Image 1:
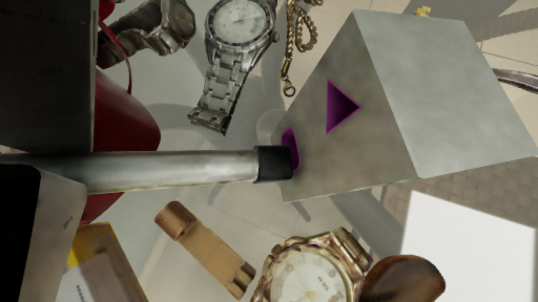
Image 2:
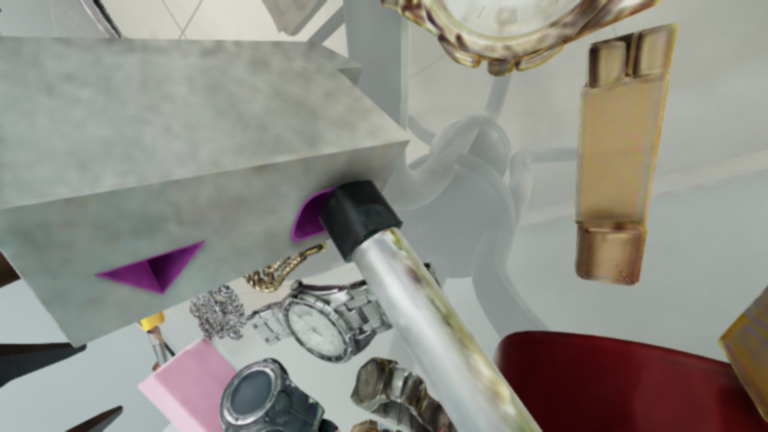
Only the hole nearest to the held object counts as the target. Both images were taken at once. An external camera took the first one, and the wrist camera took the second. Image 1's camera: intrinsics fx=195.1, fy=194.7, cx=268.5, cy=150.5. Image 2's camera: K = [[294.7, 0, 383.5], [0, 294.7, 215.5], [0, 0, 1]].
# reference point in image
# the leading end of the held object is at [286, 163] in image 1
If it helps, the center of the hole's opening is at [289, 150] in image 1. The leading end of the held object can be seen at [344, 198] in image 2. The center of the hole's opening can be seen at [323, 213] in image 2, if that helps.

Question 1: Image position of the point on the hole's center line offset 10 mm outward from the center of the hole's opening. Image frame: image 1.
[265, 153]

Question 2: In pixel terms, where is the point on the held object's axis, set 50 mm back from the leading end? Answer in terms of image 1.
[150, 170]

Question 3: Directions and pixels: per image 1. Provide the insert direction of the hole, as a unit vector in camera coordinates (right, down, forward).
[0.95, -0.11, 0.28]

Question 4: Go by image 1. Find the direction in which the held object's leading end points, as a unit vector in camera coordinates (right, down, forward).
[0.93, -0.02, 0.36]

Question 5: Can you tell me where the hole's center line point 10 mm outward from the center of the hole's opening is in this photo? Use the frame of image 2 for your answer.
[347, 242]

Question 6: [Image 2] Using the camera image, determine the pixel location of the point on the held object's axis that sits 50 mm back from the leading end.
[474, 393]

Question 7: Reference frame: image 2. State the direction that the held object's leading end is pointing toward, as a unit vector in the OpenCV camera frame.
[-0.54, -0.76, 0.36]

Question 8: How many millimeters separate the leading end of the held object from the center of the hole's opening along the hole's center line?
0.5 mm

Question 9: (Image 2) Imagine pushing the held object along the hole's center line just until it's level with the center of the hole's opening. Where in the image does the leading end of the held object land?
[343, 196]

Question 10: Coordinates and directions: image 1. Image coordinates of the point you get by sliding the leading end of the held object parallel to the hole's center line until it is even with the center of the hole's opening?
[287, 163]

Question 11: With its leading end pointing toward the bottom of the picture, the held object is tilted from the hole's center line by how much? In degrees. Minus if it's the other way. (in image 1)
5

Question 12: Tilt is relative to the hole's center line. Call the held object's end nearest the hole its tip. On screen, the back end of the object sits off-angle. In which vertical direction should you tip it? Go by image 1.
Down

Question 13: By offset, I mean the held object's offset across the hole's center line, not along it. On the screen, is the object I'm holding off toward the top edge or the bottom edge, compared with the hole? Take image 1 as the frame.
bottom

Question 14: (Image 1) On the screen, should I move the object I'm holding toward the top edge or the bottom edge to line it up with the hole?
top

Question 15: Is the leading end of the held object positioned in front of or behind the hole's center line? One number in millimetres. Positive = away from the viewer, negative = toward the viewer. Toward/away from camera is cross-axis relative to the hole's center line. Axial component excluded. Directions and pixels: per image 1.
3.9

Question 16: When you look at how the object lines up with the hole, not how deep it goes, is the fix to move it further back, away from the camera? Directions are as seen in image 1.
No

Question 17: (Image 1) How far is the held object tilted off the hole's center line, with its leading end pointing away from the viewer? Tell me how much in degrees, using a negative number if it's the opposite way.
5

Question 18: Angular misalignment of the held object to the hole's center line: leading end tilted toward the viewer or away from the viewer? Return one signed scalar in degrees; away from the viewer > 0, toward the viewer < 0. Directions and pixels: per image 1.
5

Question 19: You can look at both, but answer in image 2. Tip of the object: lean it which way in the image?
Left

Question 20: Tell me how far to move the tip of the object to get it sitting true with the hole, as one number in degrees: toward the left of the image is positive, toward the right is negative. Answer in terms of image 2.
7°
